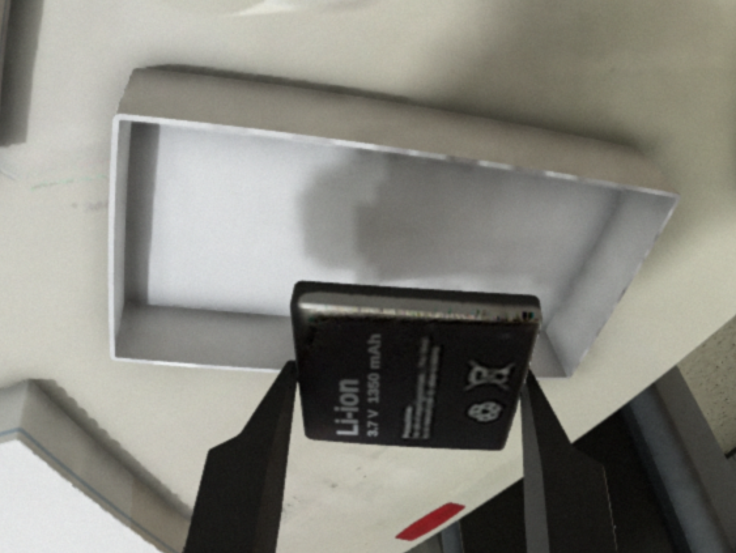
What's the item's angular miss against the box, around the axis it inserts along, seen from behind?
13 degrees counterclockwise

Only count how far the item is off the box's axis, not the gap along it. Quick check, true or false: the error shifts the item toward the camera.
True

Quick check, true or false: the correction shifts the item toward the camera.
False

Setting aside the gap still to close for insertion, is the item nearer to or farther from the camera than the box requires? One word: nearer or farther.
nearer

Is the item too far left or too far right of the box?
left

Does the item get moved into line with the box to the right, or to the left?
right

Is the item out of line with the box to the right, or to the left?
left

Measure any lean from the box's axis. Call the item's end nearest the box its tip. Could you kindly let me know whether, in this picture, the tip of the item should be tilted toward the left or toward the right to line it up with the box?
The tip should be tilted toward the left.

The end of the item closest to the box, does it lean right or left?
It leans right.

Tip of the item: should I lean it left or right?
Left.
